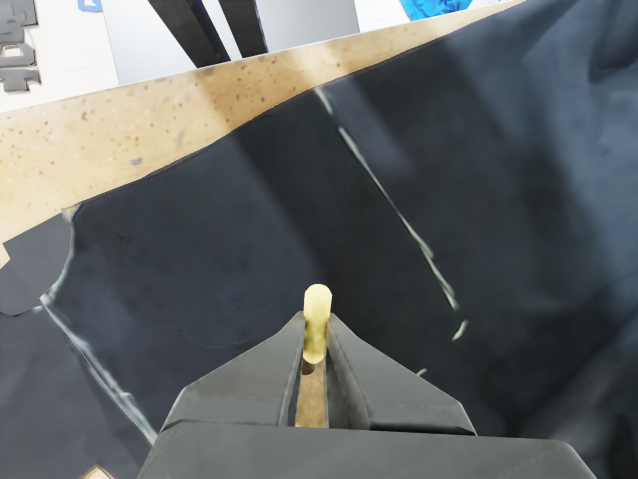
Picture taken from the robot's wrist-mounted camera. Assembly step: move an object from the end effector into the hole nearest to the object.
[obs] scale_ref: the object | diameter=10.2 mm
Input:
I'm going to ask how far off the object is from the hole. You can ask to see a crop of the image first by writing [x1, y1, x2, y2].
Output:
[250, 270, 400, 420]
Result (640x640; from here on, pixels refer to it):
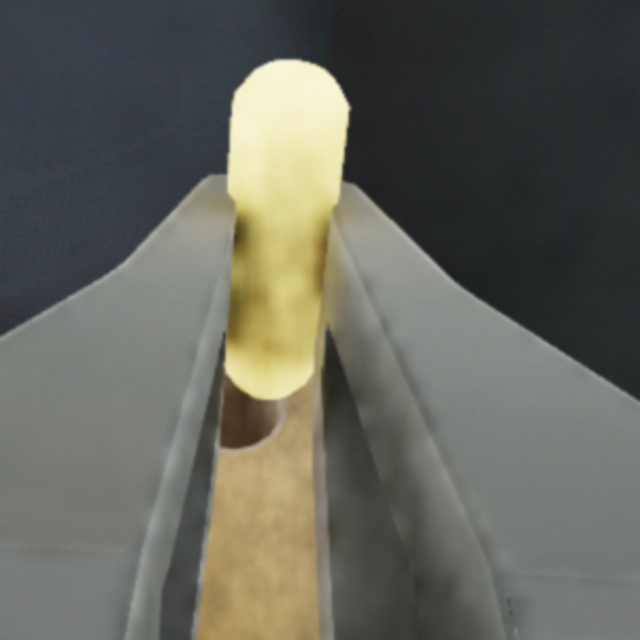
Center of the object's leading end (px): (267, 374)
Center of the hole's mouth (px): (232, 404)
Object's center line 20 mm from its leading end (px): (279, 237)
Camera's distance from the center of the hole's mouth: 16.0 cm
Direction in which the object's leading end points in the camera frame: [-0.07, 0.85, 0.52]
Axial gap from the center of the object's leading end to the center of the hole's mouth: 15 mm
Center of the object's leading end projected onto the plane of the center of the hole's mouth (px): (261, 461)
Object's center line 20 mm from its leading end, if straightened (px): (276, 237)

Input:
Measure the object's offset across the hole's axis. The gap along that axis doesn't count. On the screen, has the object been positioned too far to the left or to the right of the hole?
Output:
It has been positioned too far to the right.

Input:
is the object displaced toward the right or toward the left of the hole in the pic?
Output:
toward the right

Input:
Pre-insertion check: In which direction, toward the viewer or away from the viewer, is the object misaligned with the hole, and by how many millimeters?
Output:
Toward the viewer, 7 mm

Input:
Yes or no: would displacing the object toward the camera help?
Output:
No
